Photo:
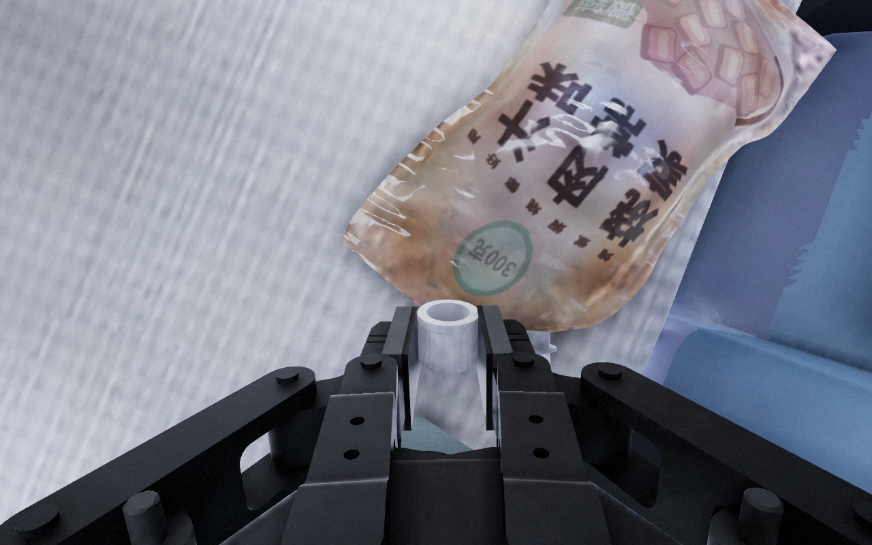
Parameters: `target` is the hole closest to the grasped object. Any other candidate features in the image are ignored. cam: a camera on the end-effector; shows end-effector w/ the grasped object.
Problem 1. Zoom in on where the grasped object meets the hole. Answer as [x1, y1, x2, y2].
[350, 290, 590, 530]
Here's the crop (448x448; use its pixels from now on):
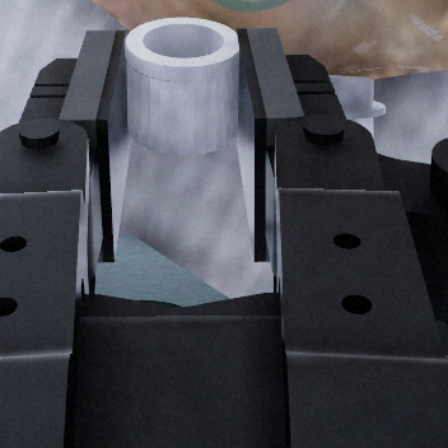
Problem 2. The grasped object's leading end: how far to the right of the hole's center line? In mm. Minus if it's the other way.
7.0
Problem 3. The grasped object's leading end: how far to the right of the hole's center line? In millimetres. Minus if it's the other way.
7.0
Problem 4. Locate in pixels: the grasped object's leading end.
(182, 128)
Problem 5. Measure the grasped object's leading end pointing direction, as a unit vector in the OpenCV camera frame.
[0.00, 0.94, 0.35]
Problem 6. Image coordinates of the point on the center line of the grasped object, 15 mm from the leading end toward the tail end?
(183, 48)
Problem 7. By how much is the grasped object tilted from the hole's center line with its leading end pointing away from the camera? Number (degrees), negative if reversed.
20
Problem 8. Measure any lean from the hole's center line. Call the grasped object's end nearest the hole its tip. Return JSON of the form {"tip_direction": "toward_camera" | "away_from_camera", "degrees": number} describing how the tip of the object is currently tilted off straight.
{"tip_direction": "away_from_camera", "degrees": 20}
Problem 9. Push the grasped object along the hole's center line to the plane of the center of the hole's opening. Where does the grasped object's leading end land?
(181, 322)
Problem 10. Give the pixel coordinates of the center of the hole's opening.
(140, 321)
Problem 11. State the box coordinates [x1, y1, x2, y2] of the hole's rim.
[82, 299, 198, 346]
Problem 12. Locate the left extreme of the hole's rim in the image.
(82, 321)
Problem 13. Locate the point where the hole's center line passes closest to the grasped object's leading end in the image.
(141, 127)
